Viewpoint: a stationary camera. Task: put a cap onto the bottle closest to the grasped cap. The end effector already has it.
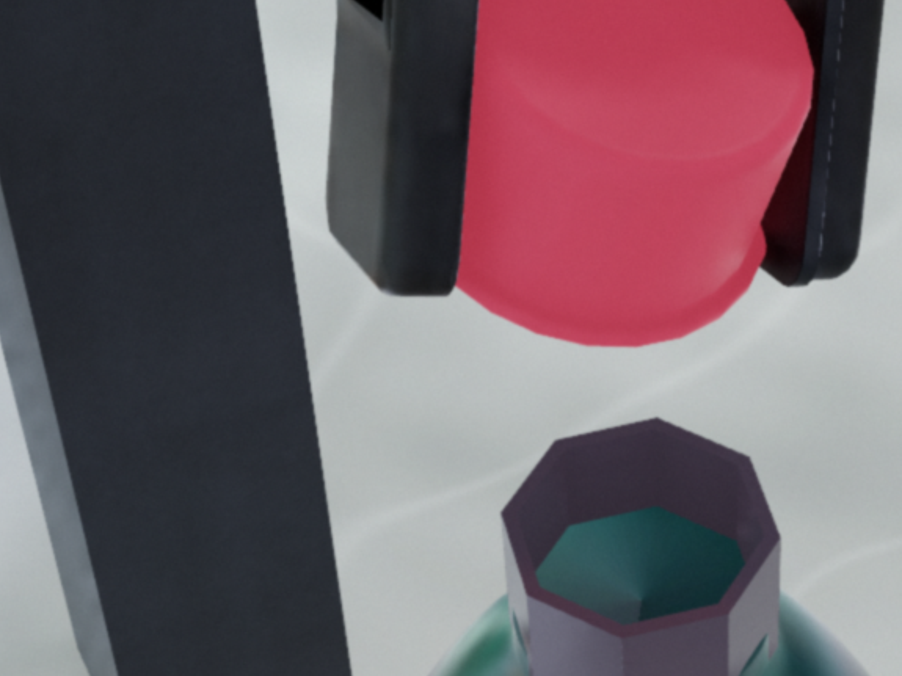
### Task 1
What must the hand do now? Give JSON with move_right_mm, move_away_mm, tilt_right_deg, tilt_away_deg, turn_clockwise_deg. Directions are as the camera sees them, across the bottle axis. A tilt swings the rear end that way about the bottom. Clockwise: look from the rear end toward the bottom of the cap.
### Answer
{"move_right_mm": 4.3, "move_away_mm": -9.2, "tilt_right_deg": -15, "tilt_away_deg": 3, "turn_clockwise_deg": 0}
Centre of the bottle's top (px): x=638, y=524
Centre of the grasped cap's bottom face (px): x=581, y=200
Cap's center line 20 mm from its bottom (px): x=639, y=42
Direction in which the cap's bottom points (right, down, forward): [-0.20, 0.60, 0.78]
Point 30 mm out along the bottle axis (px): x=634, y=306
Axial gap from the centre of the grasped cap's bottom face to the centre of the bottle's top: 33.7 mm
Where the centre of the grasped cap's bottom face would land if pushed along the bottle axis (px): x=590, y=449
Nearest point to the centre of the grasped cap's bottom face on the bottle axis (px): x=633, y=276
